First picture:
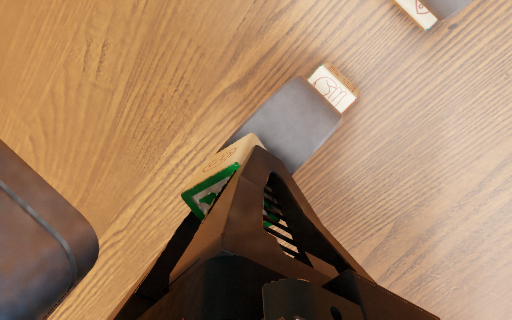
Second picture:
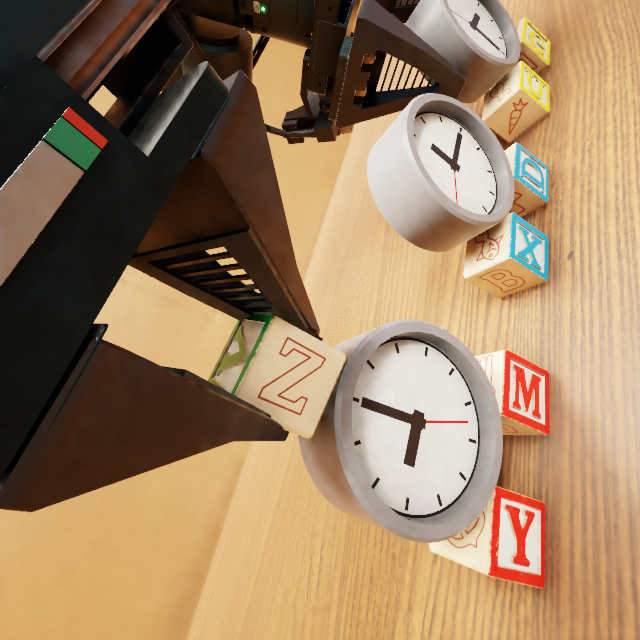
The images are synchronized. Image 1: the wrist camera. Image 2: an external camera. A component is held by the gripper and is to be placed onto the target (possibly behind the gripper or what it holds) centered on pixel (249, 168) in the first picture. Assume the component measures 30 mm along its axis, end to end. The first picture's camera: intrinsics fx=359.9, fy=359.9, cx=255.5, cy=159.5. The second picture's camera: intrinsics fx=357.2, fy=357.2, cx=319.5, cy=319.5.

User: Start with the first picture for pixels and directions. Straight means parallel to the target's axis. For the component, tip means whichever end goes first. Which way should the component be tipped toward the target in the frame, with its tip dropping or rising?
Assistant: dropping
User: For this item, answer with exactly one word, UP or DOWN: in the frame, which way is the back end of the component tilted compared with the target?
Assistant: DOWN
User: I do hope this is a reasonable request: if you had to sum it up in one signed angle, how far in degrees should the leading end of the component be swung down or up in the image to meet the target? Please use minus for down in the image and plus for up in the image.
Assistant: -6°
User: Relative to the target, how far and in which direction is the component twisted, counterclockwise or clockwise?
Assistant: It's twisted 15° clockwise.
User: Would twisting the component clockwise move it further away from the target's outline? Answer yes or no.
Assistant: Yes
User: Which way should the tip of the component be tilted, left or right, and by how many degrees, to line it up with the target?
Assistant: Right, 8 degrees
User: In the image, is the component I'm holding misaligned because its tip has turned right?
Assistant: No
